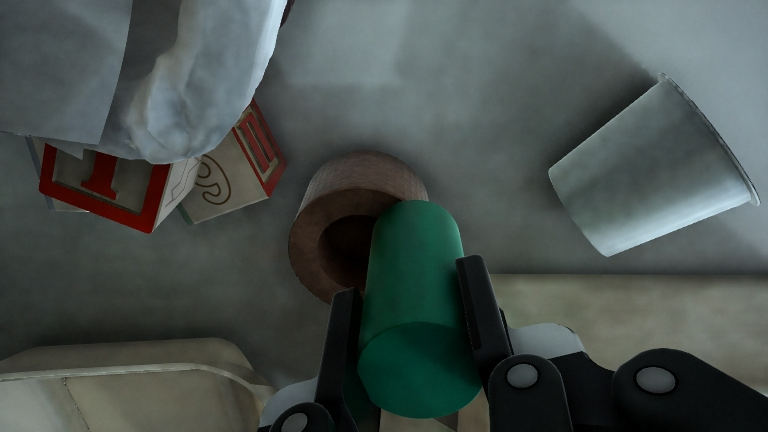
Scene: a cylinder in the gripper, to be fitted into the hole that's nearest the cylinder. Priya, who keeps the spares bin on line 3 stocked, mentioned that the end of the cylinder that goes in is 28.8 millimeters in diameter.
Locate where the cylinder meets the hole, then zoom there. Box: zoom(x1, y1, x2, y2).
zoom(210, 62, 580, 432)
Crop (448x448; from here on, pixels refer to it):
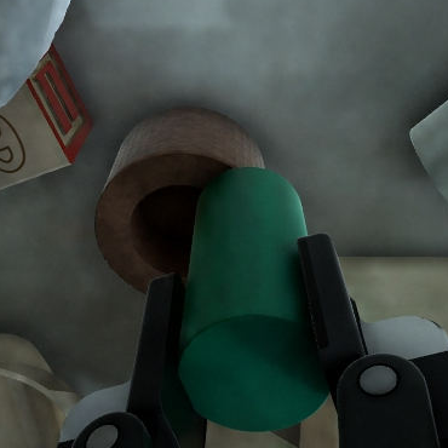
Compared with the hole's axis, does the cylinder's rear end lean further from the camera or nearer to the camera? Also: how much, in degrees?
0°
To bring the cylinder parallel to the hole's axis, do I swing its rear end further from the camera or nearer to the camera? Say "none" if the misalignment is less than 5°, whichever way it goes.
none
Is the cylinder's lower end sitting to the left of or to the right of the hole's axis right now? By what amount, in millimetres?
right, 17.9 mm
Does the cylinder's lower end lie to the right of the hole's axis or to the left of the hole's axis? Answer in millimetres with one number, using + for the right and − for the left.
17.9
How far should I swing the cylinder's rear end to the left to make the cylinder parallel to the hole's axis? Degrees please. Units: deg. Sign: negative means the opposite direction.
0
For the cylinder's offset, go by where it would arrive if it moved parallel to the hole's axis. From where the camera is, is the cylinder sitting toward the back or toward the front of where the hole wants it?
front
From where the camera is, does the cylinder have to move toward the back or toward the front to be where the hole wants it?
back
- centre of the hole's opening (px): (183, 232)
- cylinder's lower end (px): (249, 213)
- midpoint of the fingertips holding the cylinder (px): (249, 289)
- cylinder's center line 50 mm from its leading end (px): (255, 341)
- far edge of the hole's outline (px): (182, 277)
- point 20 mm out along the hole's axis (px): (177, 275)
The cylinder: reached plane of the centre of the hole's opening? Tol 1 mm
yes
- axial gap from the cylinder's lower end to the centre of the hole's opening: 0.4 mm
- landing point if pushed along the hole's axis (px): (249, 212)
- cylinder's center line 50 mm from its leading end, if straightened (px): (258, 341)
